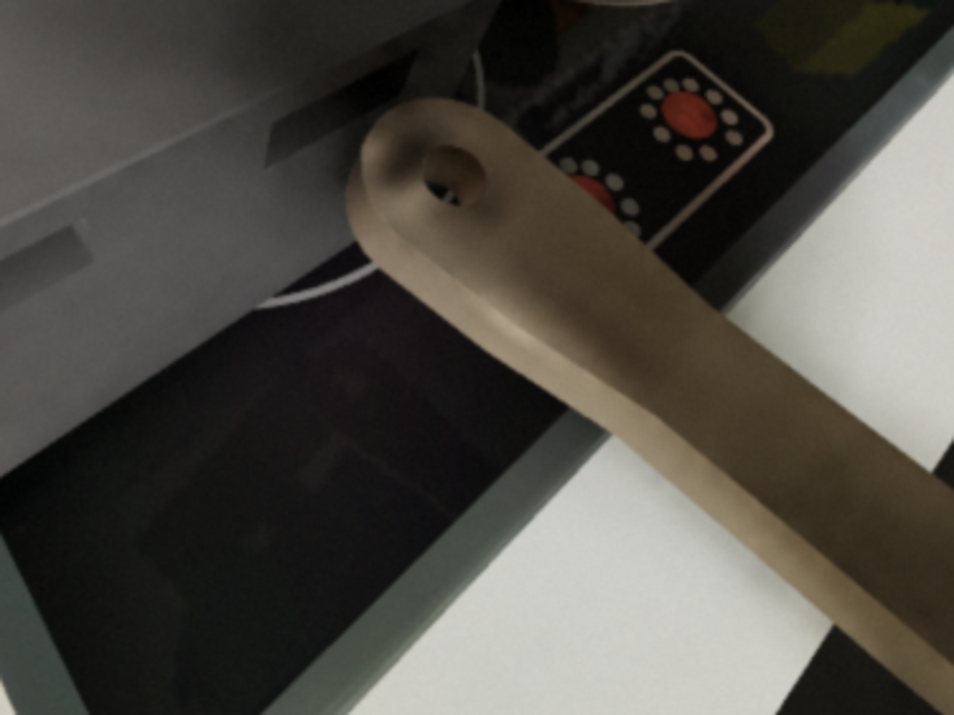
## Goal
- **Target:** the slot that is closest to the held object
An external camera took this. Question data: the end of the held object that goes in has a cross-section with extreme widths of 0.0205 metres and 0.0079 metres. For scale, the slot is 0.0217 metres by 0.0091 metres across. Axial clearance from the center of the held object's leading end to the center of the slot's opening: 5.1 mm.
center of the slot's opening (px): (343, 107)
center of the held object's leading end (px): (372, 135)
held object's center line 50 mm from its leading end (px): (754, 447)
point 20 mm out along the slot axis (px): (458, 235)
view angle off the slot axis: 67.1°
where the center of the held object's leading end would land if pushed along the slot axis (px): (345, 104)
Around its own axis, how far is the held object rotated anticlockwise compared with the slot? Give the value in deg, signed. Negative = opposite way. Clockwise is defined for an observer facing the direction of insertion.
0.6
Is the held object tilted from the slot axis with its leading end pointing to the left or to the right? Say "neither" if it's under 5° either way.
left
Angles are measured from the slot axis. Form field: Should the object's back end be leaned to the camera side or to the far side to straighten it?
The back end should be leaned 8.2° to the camera side.
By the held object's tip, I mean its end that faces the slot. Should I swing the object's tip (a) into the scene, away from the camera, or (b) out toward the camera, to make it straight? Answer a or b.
a
